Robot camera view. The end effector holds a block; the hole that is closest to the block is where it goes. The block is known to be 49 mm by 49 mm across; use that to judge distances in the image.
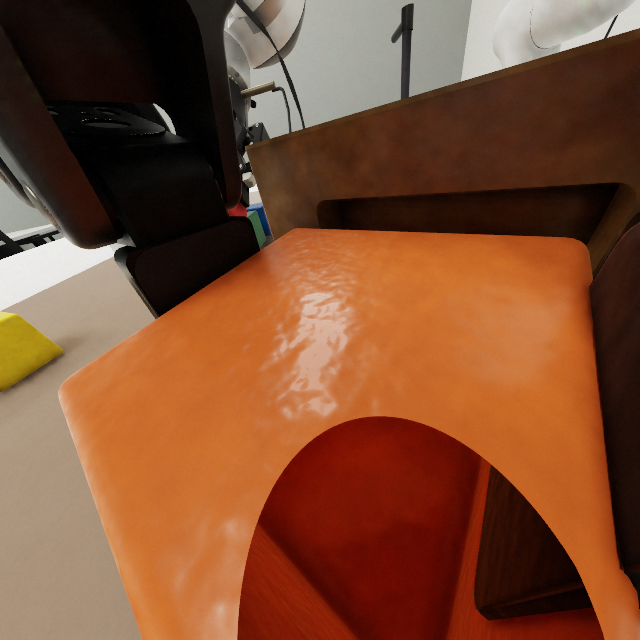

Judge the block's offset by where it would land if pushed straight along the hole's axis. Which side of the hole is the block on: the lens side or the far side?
the far side

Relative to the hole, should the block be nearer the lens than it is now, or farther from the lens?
Nearer

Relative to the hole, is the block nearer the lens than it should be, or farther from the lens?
Farther

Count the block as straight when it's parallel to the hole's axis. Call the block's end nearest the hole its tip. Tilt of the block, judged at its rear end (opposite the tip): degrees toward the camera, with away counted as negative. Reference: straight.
-3.2°

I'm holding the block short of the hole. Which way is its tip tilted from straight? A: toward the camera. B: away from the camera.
A

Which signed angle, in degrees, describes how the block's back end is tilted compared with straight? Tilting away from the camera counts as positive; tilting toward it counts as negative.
+3.2°

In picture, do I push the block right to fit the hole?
Yes

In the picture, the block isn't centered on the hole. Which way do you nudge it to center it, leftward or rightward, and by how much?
Rightward, 1.6 mm
